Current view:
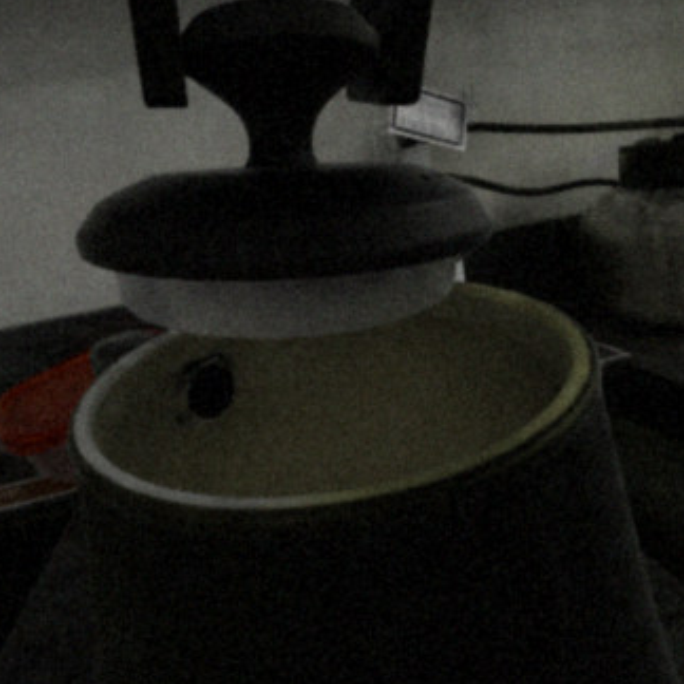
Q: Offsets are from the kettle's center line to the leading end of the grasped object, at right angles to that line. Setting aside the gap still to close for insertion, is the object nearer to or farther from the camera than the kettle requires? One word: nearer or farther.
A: farther
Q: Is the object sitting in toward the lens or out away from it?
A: out
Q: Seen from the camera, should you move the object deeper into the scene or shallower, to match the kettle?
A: Shallower
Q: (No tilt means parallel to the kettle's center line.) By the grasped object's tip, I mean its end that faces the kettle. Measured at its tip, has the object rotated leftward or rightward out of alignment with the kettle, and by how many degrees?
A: Leftward, 8°
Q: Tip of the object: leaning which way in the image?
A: Left
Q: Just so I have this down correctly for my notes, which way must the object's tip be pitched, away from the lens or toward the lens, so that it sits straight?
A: Toward
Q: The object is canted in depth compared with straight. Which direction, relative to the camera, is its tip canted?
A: Away from the camera
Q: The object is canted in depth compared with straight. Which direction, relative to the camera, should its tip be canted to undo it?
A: Toward the camera
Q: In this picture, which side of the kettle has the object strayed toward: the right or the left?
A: It has strayed toward the left.
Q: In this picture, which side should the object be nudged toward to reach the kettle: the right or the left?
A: It should be nudged toward the right.
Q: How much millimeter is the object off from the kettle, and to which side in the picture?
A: 3 mm to the left
